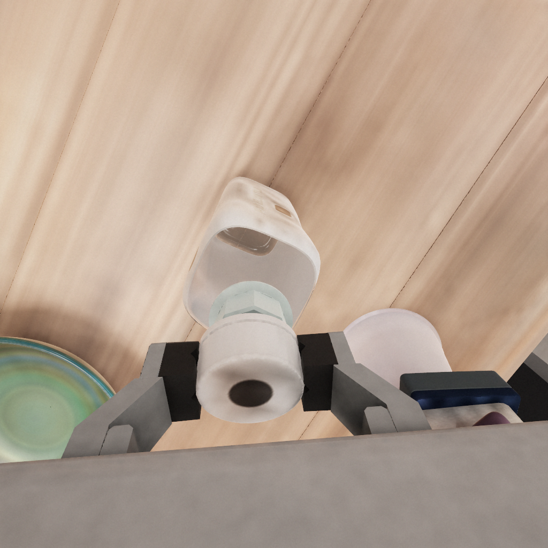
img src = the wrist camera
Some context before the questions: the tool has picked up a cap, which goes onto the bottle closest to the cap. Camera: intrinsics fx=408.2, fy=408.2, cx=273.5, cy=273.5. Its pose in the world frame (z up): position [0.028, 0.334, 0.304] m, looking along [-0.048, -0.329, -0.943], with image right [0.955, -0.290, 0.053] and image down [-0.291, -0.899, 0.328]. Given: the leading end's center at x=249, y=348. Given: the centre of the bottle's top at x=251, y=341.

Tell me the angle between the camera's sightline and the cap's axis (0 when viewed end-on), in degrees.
47.9°
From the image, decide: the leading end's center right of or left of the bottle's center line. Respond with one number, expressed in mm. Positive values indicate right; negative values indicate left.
-0.7
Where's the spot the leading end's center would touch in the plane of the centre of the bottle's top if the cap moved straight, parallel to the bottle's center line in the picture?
x=249, y=340
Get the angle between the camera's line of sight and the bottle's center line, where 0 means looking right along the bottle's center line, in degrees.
28.5°
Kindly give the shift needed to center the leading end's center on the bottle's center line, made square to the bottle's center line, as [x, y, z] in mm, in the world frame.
[0.5, -0.6, 0.0]
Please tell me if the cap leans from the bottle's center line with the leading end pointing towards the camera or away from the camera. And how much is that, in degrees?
towards, 18.4°
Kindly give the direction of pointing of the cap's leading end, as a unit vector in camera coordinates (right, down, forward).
[-0.08, -0.61, 0.79]
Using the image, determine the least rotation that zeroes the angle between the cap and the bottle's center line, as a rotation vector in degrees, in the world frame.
[-18, 4, 0]
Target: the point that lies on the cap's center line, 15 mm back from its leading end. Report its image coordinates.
x=250, y=387
